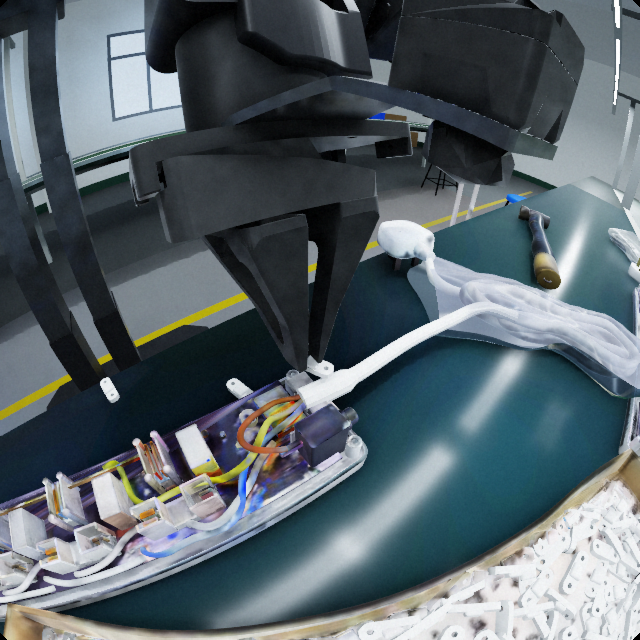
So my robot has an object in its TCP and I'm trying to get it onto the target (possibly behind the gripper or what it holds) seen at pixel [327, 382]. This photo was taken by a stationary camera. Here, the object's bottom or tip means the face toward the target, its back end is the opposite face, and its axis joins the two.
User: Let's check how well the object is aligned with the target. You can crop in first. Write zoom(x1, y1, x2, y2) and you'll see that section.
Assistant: zoom(250, 310, 390, 450)
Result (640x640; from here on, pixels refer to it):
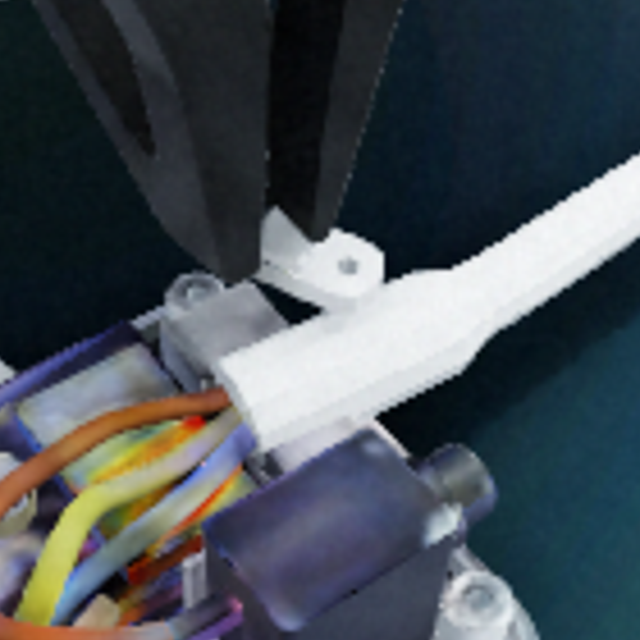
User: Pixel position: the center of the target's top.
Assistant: [352, 329]
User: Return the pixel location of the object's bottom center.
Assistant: [287, 259]
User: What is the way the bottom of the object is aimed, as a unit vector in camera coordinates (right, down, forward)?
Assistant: [-0.04, 0.75, 0.66]
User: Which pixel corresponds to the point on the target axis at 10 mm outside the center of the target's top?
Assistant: [356, 265]
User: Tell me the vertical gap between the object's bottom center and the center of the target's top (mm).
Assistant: 1.6
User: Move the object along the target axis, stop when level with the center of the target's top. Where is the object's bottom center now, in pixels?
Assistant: [287, 269]
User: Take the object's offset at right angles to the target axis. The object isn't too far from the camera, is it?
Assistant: Yes, it is.
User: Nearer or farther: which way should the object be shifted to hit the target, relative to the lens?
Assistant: Nearer
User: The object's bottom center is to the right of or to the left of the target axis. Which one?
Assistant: left
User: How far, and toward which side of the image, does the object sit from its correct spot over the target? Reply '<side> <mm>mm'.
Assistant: left 7.0mm
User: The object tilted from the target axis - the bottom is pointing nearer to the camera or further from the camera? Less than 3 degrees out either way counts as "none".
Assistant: none
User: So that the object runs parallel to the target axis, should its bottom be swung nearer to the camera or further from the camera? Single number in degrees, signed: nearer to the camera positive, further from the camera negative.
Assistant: 2
